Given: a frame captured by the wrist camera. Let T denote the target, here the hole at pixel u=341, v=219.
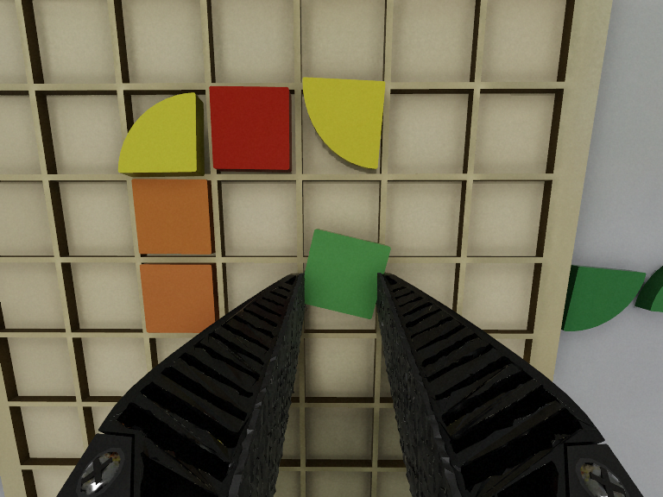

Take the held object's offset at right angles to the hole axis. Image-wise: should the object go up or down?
Up
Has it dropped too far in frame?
Yes
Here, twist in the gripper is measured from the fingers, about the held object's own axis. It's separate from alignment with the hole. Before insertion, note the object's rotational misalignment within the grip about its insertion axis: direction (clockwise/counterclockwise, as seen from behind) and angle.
Clockwise, 14°
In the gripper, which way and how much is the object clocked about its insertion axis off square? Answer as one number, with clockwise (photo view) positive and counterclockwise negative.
14°
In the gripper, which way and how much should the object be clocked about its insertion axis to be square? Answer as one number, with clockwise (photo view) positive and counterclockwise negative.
-14°
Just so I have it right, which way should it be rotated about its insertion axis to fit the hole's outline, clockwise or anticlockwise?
Anticlockwise
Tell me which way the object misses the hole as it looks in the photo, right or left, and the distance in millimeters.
Right, 1 millimeter
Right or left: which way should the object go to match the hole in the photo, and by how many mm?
Left, 1 mm
